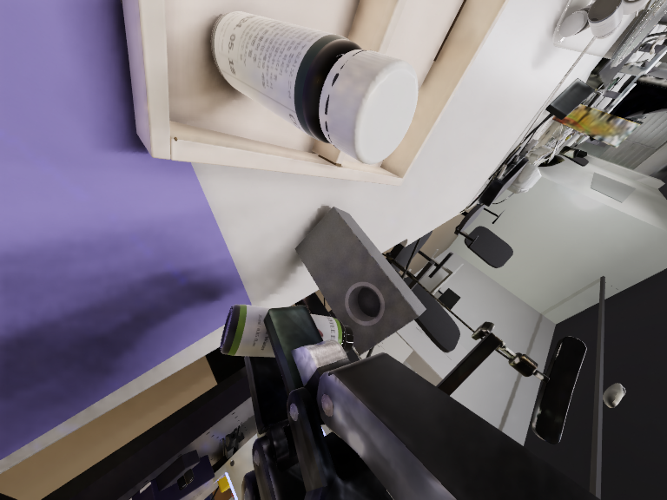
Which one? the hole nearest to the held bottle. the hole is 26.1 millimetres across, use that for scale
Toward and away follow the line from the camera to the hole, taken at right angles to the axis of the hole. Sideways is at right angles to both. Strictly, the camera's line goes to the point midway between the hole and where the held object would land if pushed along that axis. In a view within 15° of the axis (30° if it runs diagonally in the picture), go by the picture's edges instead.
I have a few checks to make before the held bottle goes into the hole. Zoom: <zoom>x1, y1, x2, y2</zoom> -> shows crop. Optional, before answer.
<zoom>130, 180, 450, 500</zoom>
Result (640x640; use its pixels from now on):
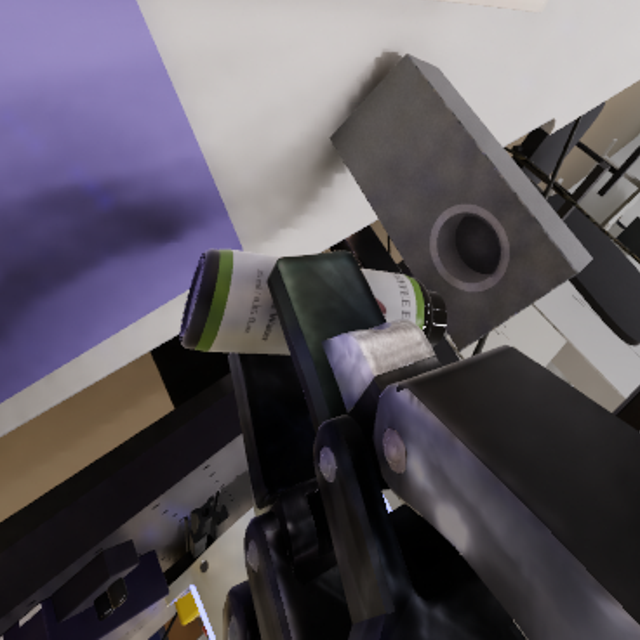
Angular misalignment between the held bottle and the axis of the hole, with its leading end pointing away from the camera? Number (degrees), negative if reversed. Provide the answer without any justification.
-19
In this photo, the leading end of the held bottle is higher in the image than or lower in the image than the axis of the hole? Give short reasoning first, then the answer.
Leading end at (431, 318), hole at (467, 247)
Gap along the axis ≈ 28.9 mm
Pushed straight in, it lands at (469, 296)
Its miss has a component of 44.9 px down in the image
Scale that way ≈ 2.81 px/mm
Offset = 44.9 / 2.81 = 16.0 mm
=> Lower
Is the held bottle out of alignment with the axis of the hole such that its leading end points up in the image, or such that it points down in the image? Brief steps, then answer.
Leading end at (431, 318)
50 mm back along its center line: (274, 303)
If it were straight, that would be at (320, 383)
The difference has a component of 92.9 px up in the image
At about 4.41 px/mm, that's 92.9 / 4.41 = 21.1 mm
Its tail end leans asin(21.1 / 50) = 25° that way, so its leading end points down in the image
=> Down
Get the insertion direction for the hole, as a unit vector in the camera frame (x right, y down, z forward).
[0.53, 0.07, 0.84]
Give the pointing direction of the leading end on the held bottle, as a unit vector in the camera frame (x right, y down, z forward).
[0.85, 0.27, 0.46]
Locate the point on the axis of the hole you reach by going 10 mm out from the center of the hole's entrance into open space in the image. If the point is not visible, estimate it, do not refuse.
(455, 251)
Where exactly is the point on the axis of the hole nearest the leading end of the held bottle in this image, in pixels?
(430, 260)
